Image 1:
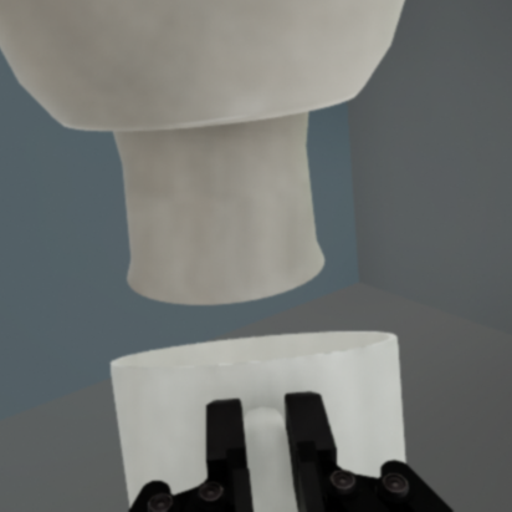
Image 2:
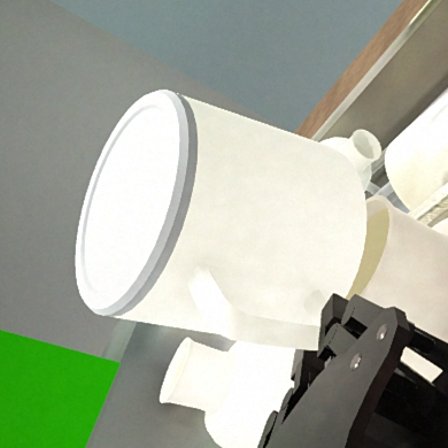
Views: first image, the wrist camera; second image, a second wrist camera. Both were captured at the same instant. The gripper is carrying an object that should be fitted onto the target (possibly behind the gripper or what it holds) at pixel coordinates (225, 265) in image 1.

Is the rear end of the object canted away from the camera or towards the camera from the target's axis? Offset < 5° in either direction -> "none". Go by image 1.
towards
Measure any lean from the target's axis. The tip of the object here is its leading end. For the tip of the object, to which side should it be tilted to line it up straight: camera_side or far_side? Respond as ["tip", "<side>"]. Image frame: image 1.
["tip", "camera_side"]
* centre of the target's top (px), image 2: [353, 253]
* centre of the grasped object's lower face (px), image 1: [252, 347]
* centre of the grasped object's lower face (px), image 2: [293, 240]
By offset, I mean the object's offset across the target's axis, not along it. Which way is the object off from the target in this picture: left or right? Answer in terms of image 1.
right
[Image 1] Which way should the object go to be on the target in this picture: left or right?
left
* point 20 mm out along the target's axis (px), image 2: [317, 237]
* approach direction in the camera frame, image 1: [-0.10, -0.98, -0.18]
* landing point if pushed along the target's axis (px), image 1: [244, 263]
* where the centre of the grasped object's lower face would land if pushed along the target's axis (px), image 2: [346, 263]
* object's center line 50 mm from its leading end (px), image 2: [190, 214]
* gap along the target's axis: 29 mm
